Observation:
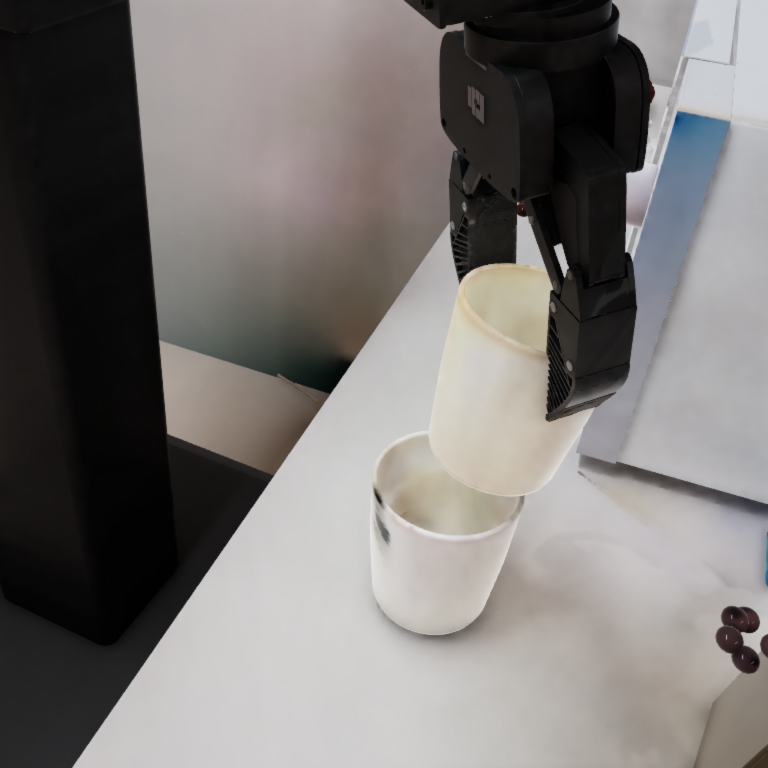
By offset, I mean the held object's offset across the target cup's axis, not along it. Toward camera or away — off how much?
7.5 mm away from the camera.

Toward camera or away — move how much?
7.5 mm toward the camera.

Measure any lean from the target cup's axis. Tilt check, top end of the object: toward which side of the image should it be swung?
Left

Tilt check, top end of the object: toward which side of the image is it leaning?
Right

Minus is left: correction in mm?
-18.2 mm

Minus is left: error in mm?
18.2 mm

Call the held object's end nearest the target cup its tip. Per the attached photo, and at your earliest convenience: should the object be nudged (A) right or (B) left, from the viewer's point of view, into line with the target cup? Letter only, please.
B

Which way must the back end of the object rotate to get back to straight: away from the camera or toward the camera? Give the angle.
Toward the camera, 4°

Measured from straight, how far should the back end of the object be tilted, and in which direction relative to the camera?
4°, toward the camera

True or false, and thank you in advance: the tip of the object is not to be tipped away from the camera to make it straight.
False
